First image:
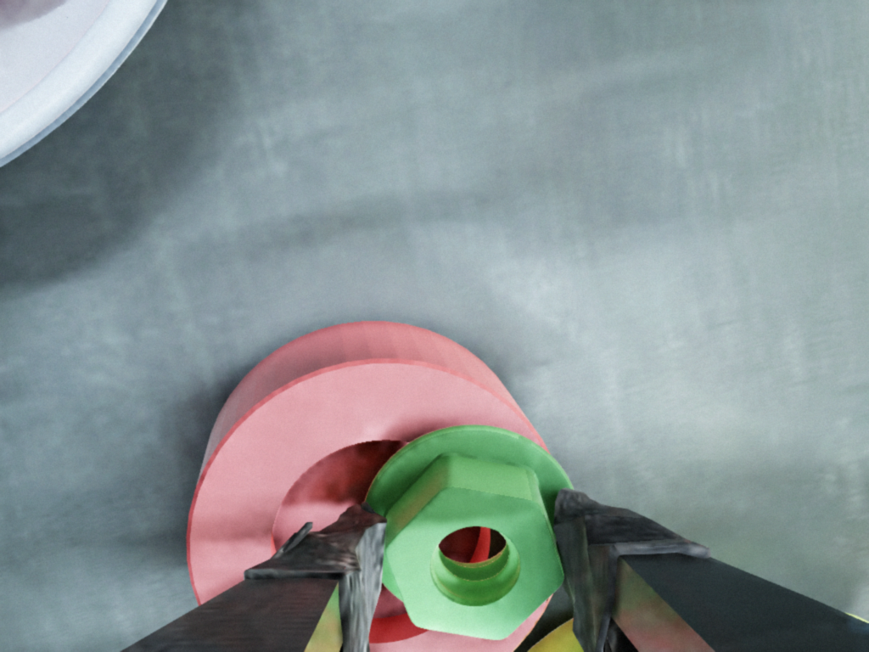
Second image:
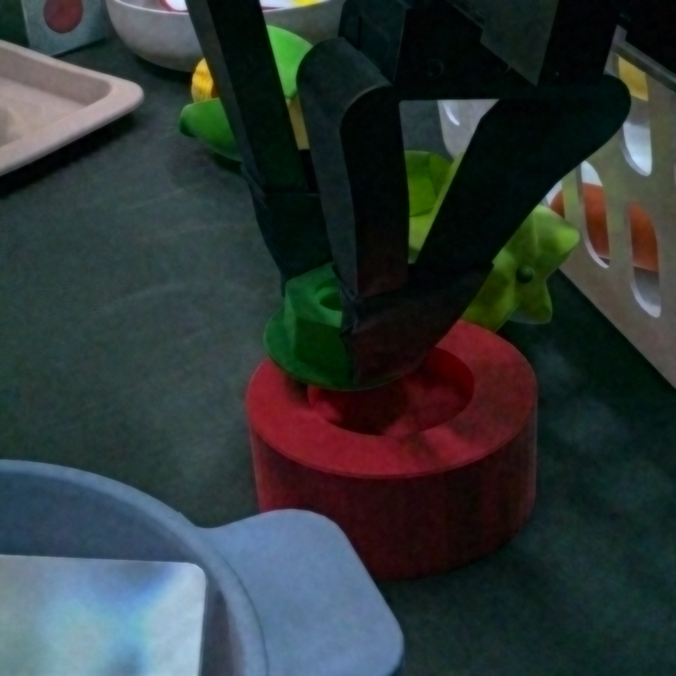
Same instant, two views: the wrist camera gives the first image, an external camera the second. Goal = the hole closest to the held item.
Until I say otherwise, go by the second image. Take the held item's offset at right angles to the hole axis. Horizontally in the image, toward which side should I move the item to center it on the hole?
The right.

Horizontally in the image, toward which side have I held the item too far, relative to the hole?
The left.

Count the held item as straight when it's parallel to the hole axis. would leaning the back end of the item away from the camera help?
yes

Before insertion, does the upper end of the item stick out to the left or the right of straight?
right

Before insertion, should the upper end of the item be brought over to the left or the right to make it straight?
left

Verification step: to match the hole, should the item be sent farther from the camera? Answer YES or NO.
NO
